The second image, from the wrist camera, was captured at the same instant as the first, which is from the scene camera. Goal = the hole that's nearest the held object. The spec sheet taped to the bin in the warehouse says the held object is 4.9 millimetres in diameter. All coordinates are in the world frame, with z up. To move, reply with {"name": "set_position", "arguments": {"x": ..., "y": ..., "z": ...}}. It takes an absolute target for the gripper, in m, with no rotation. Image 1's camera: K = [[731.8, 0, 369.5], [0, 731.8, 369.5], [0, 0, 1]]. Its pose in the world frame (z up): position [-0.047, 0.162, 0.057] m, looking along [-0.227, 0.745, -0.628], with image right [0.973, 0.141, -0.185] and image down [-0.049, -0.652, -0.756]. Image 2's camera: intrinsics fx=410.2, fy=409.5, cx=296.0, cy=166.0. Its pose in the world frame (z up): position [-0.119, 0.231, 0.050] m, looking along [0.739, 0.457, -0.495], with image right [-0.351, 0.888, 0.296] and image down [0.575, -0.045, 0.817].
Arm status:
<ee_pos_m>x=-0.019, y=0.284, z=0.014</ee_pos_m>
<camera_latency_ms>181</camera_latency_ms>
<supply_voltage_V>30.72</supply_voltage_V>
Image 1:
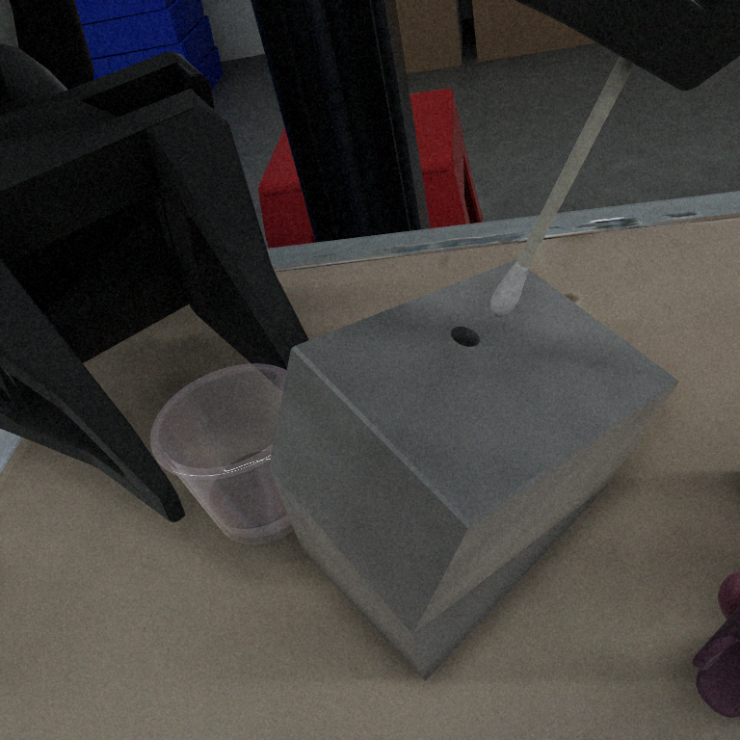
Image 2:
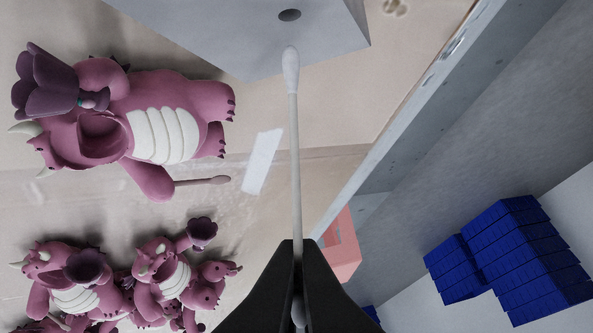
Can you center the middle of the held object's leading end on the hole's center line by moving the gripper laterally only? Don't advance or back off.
{"name": "set_position", "arguments": {"x": -0.023, "y": 0.283, "z": 0.016}}
